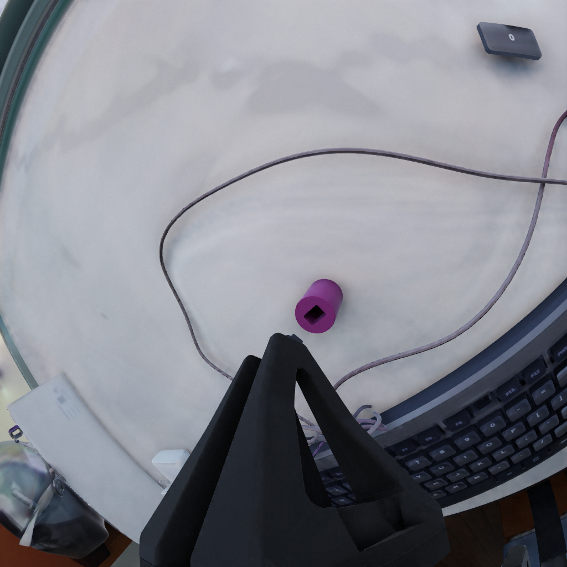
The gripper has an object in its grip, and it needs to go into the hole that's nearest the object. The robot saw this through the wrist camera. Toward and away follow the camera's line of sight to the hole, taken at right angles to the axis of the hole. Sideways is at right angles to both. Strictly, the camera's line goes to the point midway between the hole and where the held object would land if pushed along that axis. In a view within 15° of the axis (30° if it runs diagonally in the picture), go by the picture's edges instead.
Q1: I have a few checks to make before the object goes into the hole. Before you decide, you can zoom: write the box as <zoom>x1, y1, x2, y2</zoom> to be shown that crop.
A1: <zoom>240, 290, 340, 390</zoom>
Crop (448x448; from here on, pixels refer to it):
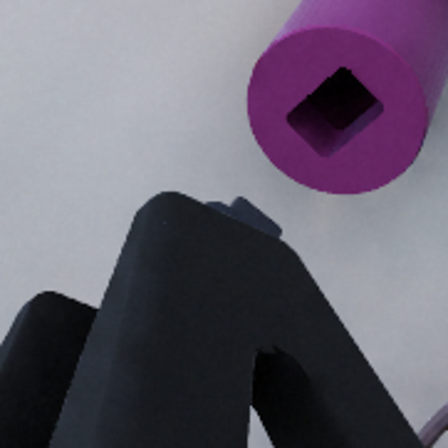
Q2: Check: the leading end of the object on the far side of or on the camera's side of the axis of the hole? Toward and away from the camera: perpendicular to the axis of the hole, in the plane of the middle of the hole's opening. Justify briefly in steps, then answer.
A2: Leading end at (236, 241), hole at (334, 113)
Gap along the axis ≈ 24.0 mm
Pushed straight in, it lands at (302, 129)
Its miss has a component of 29.2 px away from the camera
Scale that way ≈ 8.06 px/mm
Offset = 29.2 / 8.06 = 3.6 mm
Answer: far side
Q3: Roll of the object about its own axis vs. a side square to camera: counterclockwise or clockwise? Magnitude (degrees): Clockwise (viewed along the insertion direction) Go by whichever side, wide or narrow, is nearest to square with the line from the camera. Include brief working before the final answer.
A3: Across its leading end, its midline runs from (213, 222) to (259, 259)
Square to the camera, that would run from (211, 225) to (261, 256)
So it's rolled about 9° clockwise
Answer: 9° clockwise
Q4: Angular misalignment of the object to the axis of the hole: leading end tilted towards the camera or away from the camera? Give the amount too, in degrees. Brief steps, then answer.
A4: If it were straight, the object would be seen about 36° from end-on
It's seen about 35° from end-on
Its tail end leans 36 - 35 = 1° towards the camera, so its leading end points away from the camera
Answer: 1° away
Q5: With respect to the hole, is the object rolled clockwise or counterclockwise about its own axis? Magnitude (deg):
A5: 7° counterclockwise
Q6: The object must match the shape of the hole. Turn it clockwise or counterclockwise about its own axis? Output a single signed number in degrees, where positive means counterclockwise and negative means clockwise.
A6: -7
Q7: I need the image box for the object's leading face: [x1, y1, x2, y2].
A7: [188, 193, 285, 286]
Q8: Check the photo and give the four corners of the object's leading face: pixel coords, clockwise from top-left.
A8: (239, 193), (285, 230), (233, 286), (188, 250)
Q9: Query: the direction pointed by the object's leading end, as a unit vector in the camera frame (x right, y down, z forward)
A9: [0.33, -0.30, 0.89]
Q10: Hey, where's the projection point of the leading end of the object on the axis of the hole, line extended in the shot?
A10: (272, 224)
